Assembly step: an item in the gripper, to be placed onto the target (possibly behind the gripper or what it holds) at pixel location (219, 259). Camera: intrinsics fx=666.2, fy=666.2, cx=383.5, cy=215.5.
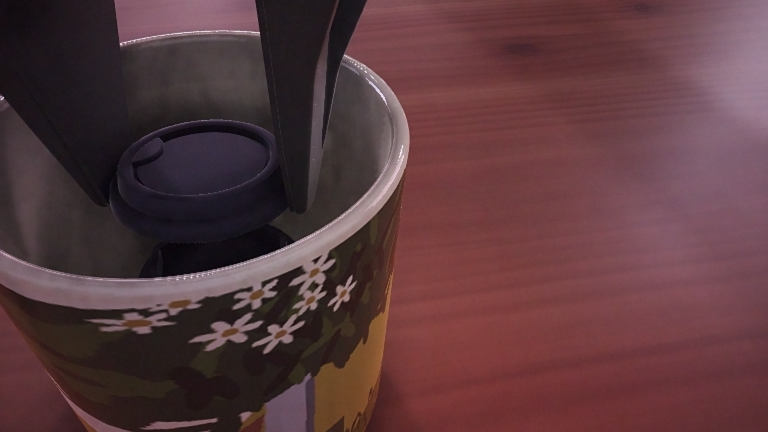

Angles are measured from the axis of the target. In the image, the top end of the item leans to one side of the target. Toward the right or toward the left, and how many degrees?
Toward the right, 2°
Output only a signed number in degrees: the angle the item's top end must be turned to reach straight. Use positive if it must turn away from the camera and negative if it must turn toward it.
-5
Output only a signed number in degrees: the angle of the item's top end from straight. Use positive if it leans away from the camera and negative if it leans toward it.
5
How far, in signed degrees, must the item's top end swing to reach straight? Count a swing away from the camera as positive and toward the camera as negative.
-5°
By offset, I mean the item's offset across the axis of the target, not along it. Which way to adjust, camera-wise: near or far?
Near.
